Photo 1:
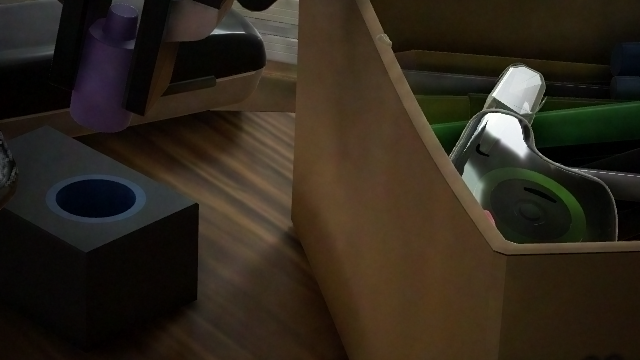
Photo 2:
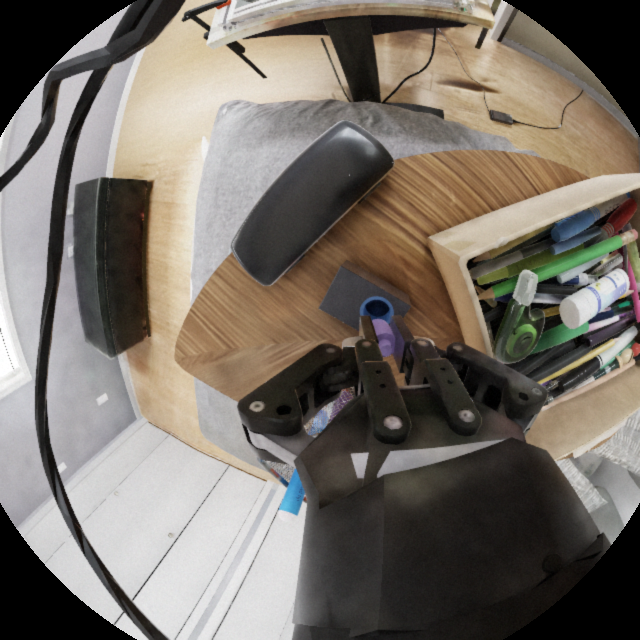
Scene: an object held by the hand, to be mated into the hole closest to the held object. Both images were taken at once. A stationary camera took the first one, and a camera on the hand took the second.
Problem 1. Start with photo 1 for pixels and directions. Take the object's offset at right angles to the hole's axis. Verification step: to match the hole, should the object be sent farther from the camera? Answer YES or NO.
YES
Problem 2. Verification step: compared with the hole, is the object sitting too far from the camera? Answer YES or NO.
NO
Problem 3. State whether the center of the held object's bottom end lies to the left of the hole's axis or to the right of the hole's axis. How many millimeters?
1.1 mm right
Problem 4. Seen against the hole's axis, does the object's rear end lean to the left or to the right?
Right
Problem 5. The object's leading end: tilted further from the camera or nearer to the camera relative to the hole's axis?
Further
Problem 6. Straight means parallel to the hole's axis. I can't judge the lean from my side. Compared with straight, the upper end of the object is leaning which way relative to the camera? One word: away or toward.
toward
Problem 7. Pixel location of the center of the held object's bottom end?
(99, 117)
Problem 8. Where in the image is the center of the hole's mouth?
(95, 198)
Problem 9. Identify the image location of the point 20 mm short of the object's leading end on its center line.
(114, 53)
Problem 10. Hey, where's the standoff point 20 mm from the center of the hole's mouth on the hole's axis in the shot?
(95, 134)
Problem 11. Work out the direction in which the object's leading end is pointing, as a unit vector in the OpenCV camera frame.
[-0.24, 0.84, 0.49]
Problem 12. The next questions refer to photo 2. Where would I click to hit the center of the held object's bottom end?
(377, 329)
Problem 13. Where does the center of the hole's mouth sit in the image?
(376, 312)
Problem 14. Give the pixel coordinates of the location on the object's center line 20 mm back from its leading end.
(382, 341)
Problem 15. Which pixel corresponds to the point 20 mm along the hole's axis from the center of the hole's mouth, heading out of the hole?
(375, 322)
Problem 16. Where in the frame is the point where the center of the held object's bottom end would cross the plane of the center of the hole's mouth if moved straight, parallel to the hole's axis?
(379, 315)
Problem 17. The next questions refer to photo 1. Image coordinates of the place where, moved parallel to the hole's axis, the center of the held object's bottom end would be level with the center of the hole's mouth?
(99, 203)
